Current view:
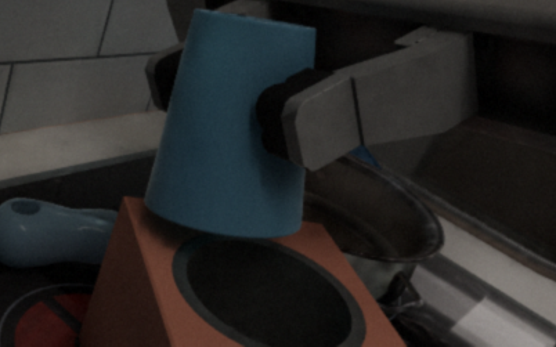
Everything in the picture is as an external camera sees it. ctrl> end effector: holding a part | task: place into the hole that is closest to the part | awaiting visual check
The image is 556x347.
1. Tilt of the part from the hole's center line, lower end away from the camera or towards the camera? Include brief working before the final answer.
If it were straight, the part would be seen about 63° from end-on
It's seen about 74° from end-on
Its back end leans 74 - 63 = 11° away from the camera, so its lower end points towards the camera
=> Towards

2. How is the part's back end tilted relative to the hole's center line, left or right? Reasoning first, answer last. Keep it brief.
Lower end at (222, 211)
50 mm back along its center line: (253, 26)
If it were straight, that would be at (287, 40)
The difference has a component of 39.1 px left
At about 3.97 px/mm, that's 39.1 / 3.97 = 9.8 mm
Its back end leans asin(9.8 / 50) = 11° that way, so its lower end points right
=> Left

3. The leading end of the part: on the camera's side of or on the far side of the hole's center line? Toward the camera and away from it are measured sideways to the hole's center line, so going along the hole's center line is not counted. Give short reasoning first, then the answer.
Lower end at (222, 211), hole at (269, 291)
Gap along the axis ≈ 7.7 mm
Pushed straight in, it lands at (213, 235)
Its miss has a component of 29.8 px away from the camera
Scale that way ≈ 1.93 px/mm
Offset = 29.8 / 1.93 = 15.4 mm
=> Far side

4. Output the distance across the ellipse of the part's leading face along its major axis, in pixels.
159

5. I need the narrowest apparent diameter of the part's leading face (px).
43
